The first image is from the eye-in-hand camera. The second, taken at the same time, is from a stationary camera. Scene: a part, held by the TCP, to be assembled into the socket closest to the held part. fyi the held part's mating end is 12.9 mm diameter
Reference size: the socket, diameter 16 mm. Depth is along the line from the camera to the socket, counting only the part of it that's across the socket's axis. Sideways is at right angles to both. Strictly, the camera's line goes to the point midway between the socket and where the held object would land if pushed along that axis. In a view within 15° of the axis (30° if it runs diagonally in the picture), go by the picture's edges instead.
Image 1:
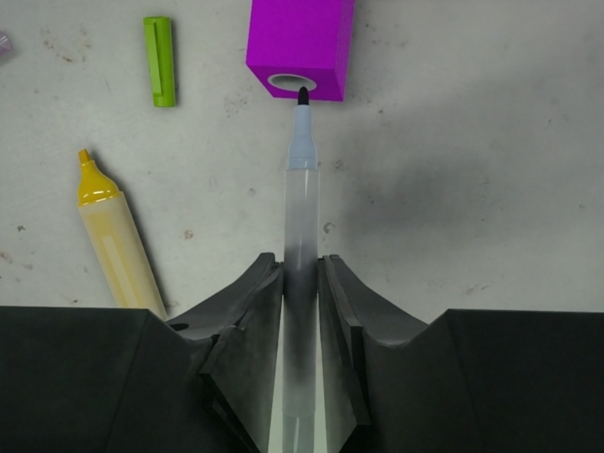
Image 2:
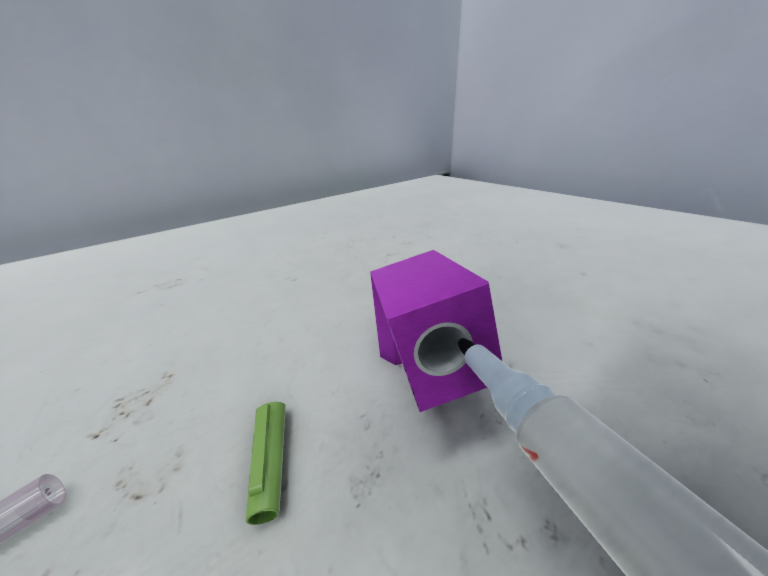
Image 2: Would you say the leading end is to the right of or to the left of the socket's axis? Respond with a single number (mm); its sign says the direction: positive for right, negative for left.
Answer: +5.7

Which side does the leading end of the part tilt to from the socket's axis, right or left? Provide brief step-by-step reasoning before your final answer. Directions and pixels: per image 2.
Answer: Leading end at (460, 340)
30 mm back along its center line: (541, 419)
If it were straight, that would be at (527, 422)
The difference has a component of 13.7 px right
At about 5.37 px/mm, that's 13.7 / 5.37 = 2.6 mm
Its tail end leans asin(2.6 / 30) = 5° that way, so its leading end points left
Answer: left

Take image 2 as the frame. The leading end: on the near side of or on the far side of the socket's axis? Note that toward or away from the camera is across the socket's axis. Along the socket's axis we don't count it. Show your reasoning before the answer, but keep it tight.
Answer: Image 2: leading end at (460, 340), socket at (443, 350)
Image 1: leading end at (303, 86), socket at (292, 83)
Let g be the gap along the axis, d the offset away from image 2's camera, and s the offset to the right in image 2
s ≈ 5.7 mm
In image 2 it looks 0.3 mm out along the axis: 0.62 g + 0.78 d - 0.04 s = 0.3
In image 1 it looks 0.6 mm out along the axis: 0.95 g + 0.26 d - 0.17 s = 0.6
Solving: g = 1.9 mm, d = -0.8 mm
Answer: near side
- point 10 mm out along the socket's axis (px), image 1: (289, 109)
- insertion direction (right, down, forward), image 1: [0.11, -0.99, -0.03]
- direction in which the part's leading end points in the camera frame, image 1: [0.02, -1.00, -0.03]
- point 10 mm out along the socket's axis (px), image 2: (457, 370)
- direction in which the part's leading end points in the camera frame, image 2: [-0.24, -0.31, 0.92]
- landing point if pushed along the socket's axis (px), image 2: (457, 337)
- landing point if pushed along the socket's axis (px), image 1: (304, 81)

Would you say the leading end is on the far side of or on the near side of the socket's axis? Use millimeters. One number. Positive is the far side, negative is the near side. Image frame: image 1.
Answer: -3.8
